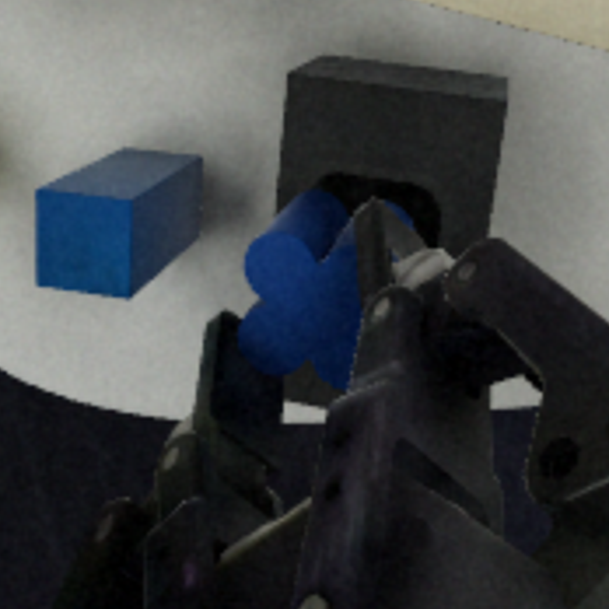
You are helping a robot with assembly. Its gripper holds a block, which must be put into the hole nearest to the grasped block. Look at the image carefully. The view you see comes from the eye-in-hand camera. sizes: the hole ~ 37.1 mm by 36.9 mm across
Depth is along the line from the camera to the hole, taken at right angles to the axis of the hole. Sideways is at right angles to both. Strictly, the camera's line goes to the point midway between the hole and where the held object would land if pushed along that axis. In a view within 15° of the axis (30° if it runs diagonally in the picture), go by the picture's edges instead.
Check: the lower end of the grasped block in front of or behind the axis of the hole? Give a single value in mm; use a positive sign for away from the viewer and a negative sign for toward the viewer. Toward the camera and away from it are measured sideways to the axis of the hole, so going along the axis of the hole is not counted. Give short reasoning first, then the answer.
Leading end at (346, 257), hole at (368, 243)
Gap along the axis ≈ 2.1 mm
Pushed straight in, it lands at (347, 255)
Its miss has a component of 20.7 px away from the viewer
Scale that way ≈ 3.42 px/mm
Offset = 20.7 / 3.42 = 6.1 mm
So: 6.1
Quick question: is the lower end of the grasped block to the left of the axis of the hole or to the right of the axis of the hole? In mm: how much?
Left, 3.7 mm
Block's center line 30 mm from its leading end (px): (322, 298)
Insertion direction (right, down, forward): [0.21, -0.19, 0.96]
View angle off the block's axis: 22°
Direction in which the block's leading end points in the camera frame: [0.22, -0.18, 0.96]
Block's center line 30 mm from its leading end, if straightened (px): (323, 299)
